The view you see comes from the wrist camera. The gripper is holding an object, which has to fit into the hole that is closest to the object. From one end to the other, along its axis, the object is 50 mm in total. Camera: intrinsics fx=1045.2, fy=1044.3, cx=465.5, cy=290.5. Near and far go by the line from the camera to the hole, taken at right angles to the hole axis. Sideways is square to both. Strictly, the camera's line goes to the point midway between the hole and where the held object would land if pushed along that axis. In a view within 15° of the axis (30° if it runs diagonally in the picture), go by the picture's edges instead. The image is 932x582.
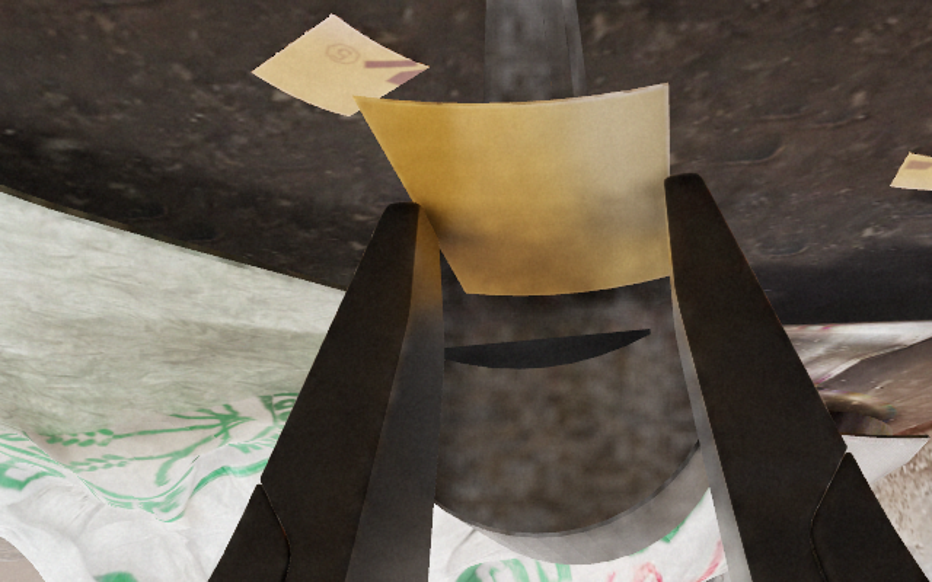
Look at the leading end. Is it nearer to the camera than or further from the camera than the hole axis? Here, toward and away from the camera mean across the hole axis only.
Further

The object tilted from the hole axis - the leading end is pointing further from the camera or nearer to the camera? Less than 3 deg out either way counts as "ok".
ok

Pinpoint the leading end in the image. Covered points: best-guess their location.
[568, 289]

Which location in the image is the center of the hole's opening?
[538, 353]

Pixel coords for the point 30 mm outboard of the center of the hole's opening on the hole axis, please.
[491, 275]

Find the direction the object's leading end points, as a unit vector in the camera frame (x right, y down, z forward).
[0.24, 0.37, 0.90]

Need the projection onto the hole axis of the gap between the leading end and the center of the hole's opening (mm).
6.2

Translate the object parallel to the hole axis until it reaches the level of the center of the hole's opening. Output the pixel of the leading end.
[574, 305]

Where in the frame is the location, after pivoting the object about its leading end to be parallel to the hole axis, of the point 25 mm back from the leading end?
[534, 212]

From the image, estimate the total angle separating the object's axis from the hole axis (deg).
1
